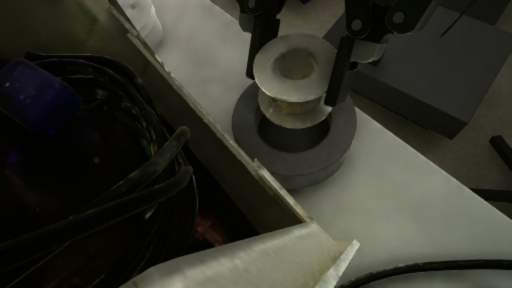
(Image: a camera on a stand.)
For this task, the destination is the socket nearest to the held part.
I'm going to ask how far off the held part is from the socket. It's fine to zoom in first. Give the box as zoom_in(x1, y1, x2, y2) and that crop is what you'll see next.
zoom_in(230, 20, 400, 190)
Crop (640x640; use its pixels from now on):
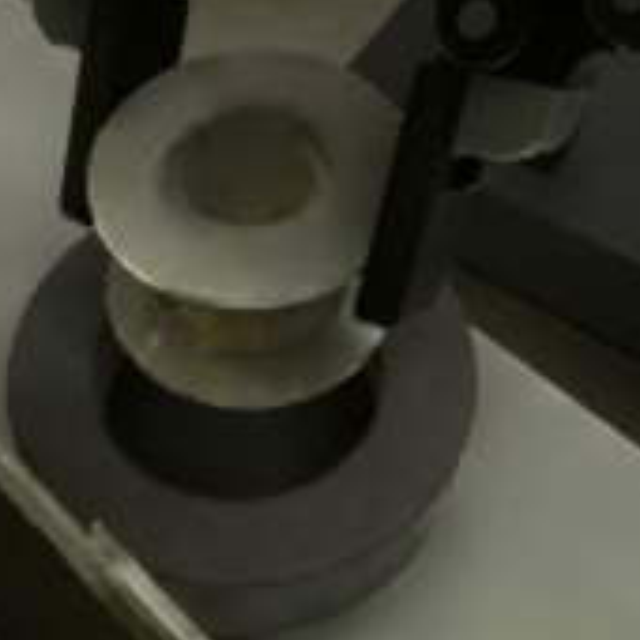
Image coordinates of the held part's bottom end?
(249, 286)
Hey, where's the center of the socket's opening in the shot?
(235, 366)
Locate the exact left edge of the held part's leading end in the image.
(106, 291)
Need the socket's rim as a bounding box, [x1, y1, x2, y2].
[90, 246, 385, 500]
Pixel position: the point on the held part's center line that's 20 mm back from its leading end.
(249, 213)
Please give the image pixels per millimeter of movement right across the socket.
5.7
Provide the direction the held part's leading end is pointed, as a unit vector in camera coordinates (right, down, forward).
[0.11, 0.46, 0.88]
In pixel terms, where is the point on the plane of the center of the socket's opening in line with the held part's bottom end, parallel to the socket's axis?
(249, 301)
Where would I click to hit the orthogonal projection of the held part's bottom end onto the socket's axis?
(235, 352)
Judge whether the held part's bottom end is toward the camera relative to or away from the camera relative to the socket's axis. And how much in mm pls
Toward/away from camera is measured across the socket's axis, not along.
Away, 13.7 mm
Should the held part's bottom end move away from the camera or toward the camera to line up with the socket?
Toward
